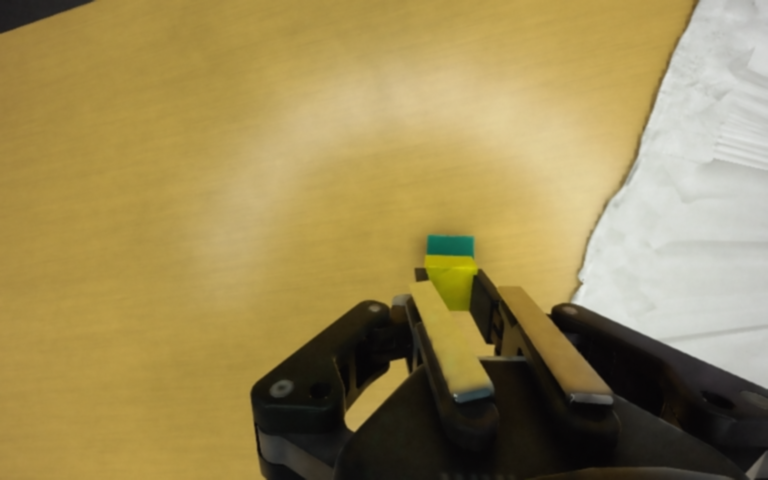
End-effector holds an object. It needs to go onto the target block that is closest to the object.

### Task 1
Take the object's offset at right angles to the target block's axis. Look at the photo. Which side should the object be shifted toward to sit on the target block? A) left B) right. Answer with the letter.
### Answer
B

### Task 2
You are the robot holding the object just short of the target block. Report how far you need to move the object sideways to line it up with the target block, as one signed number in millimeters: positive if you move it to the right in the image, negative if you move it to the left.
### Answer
+2.9 mm

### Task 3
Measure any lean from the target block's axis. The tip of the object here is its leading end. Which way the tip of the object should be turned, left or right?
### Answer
It should be turned to the right.

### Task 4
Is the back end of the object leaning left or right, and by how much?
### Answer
Right, 7°

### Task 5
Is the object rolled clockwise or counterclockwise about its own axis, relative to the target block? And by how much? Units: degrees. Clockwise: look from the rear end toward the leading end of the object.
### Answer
Clockwise, 1 deg

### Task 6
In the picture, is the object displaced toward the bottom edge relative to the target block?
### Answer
Yes

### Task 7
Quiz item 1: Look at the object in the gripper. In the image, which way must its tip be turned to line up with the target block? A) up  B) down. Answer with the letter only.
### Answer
B

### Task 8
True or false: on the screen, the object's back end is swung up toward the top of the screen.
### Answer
False
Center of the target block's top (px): (450,257)
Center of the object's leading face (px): (446,276)
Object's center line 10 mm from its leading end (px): (448,285)
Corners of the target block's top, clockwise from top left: (427,234), (474,236), (473,280), (425,278)
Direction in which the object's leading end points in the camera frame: [0.04, -0.36, 0.93]
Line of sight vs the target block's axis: 2 deg
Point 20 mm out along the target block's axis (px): (451,258)

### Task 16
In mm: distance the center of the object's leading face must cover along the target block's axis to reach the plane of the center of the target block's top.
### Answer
Can't tell exactly from nearly end-on: roughly 12 to 33 mm. A look from the side would help.
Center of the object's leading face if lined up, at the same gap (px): (451,258)
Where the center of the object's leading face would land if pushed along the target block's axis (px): (445,273)
